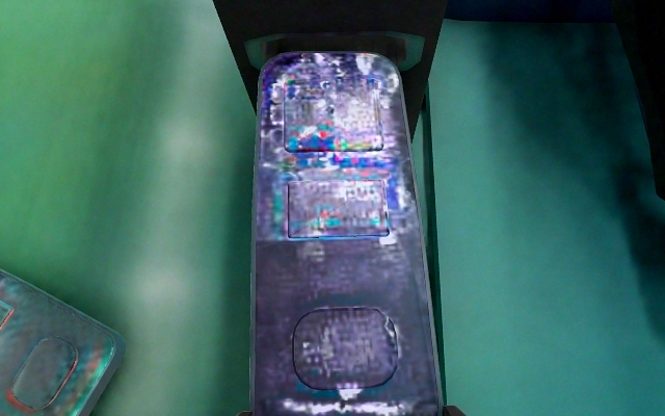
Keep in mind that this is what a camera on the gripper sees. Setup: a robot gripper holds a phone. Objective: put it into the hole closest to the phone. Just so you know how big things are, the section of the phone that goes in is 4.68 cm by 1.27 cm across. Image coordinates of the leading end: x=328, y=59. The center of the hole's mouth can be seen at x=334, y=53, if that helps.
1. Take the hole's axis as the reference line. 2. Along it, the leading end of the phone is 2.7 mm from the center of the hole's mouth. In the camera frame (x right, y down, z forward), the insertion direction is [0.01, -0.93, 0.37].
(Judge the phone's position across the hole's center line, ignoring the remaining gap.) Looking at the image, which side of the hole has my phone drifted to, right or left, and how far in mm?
Left, 2 mm
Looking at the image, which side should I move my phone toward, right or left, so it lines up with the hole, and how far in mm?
Right, 2 mm
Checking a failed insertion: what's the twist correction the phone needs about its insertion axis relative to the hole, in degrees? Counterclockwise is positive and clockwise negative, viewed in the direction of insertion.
5°
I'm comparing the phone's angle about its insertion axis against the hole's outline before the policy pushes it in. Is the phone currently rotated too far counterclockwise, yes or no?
No.
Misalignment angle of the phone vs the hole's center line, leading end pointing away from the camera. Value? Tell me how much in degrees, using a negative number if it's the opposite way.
0
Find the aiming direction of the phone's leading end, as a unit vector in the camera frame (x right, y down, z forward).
[-0.04, -0.93, 0.37]
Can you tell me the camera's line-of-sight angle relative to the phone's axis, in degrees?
48°
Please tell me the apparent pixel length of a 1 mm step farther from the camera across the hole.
2.1
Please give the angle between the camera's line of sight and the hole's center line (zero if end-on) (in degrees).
48°
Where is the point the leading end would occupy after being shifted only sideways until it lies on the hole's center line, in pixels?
x=334, y=60
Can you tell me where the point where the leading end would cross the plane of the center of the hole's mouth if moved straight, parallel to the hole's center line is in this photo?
x=328, y=53
